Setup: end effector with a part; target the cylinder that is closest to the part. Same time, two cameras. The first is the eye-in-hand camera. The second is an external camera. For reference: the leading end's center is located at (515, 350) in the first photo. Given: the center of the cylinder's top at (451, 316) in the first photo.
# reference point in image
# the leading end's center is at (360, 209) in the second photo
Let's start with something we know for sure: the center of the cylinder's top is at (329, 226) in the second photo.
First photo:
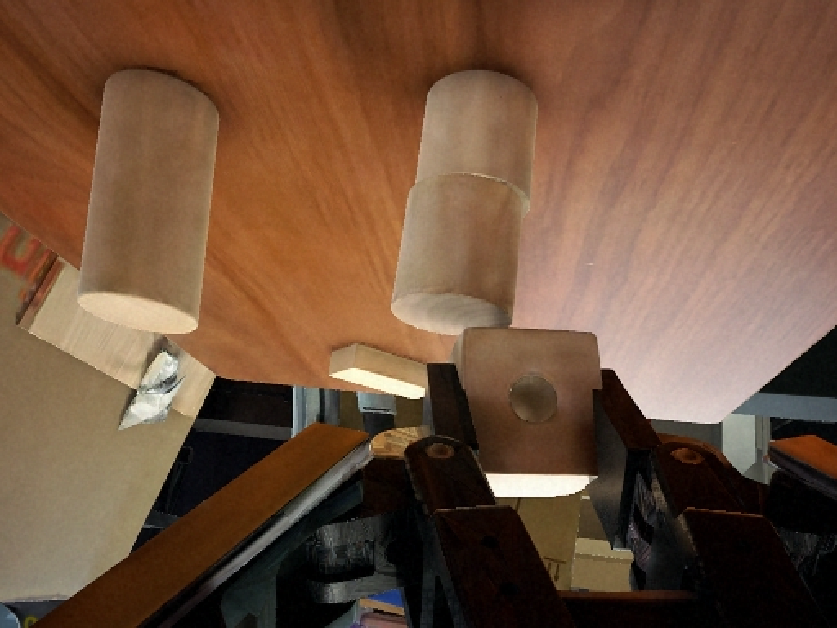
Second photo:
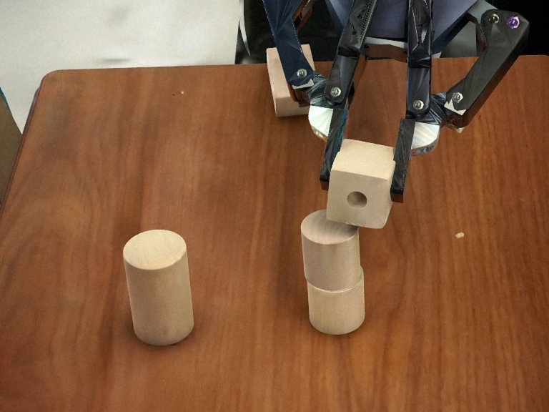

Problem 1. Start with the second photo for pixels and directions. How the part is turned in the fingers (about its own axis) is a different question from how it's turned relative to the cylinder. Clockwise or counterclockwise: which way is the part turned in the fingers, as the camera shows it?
clockwise
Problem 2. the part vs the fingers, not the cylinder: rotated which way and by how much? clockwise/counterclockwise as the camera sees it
clockwise, 3°
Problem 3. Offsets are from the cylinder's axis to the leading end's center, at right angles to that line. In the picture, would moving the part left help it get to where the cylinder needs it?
Yes
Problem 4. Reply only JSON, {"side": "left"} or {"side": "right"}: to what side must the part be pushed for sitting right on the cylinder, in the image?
{"side": "left"}
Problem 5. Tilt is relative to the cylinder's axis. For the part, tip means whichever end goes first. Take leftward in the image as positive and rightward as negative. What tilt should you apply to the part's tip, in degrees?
-6°
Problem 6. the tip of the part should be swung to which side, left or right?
right
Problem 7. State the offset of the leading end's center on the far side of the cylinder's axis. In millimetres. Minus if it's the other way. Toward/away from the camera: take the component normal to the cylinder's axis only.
+2.3
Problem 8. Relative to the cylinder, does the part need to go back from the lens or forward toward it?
Forward toward the lens, 2.3 mm.
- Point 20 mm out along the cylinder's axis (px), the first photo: (441, 399)
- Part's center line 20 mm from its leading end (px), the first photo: (518, 438)
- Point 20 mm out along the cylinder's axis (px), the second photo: (327, 193)
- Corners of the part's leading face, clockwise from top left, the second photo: (338, 188), (394, 198), (383, 231), (325, 220)
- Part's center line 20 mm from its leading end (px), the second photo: (363, 176)
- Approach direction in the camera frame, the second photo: [0.06, 0.79, 0.60]
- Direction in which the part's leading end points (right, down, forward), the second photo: [-0.05, 0.81, 0.59]
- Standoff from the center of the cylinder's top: 7.7 mm
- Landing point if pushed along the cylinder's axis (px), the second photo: (360, 221)
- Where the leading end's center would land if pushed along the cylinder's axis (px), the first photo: (518, 317)
